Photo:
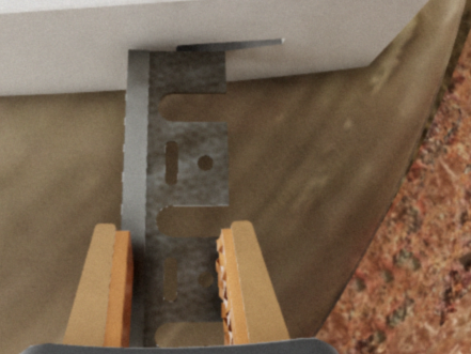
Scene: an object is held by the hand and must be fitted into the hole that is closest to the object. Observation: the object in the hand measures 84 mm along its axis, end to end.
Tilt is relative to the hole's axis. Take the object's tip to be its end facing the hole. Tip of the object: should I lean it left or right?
Left.

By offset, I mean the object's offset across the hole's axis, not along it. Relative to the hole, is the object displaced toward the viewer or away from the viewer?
Toward the viewer

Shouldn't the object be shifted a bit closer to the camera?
No

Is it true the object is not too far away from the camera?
Yes

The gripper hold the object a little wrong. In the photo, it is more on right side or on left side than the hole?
Left side
